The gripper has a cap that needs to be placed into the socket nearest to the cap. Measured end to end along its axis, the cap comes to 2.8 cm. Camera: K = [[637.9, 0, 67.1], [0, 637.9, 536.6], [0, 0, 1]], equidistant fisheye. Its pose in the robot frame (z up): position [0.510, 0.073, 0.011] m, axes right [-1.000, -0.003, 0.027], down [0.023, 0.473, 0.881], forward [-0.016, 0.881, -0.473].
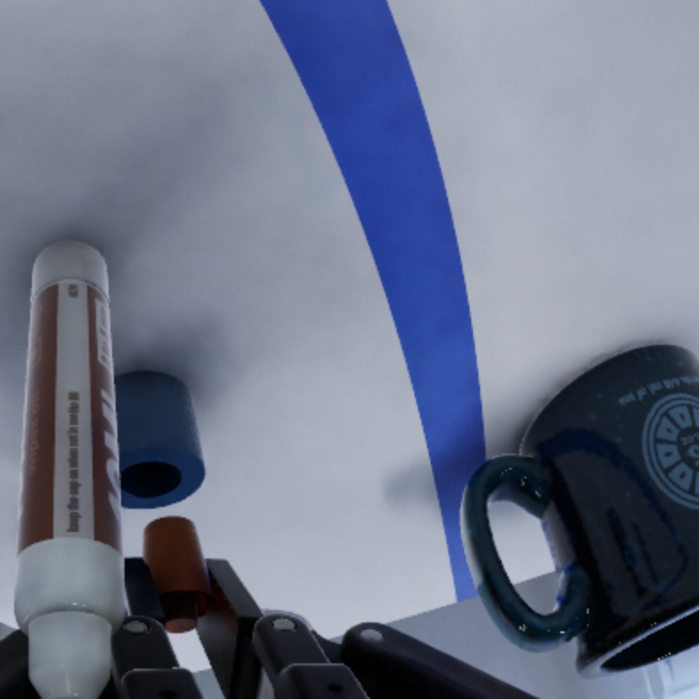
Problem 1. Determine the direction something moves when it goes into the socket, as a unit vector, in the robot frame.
[0.00, 0.00, -1.00]
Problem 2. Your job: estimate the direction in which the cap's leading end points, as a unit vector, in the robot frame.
[-0.01, 0.08, -1.00]
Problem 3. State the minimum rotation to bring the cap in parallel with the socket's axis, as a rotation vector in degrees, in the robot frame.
[-5, -1, 0]
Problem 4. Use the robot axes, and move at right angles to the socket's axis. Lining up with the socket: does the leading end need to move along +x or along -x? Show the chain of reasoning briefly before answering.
Move right ≈ -4.1 mm, along [-0.98, -0.19, 0.00]
Move to the far side ≈ 0.3 mm, along [-0.19, 0.98, 0.00]
x: -4.1 × -0.98 + 0.3 × -0.19 = 4.0 mm
=> +x
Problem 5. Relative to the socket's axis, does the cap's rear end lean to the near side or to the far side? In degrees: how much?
near side, 5 degrees
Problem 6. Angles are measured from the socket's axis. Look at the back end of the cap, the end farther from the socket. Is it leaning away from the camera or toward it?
Toward it
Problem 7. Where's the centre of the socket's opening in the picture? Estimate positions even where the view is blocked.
[149, 480]
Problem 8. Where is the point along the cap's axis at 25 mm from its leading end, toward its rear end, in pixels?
[179, 614]
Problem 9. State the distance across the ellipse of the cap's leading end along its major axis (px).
55 px
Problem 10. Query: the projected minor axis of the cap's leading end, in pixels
30 px
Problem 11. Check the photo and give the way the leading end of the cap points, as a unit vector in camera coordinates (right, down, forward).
[-0.01, -0.84, 0.54]
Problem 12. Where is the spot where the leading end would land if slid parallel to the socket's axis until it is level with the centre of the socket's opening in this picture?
[163, 478]
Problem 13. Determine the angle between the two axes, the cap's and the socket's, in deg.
5 degrees
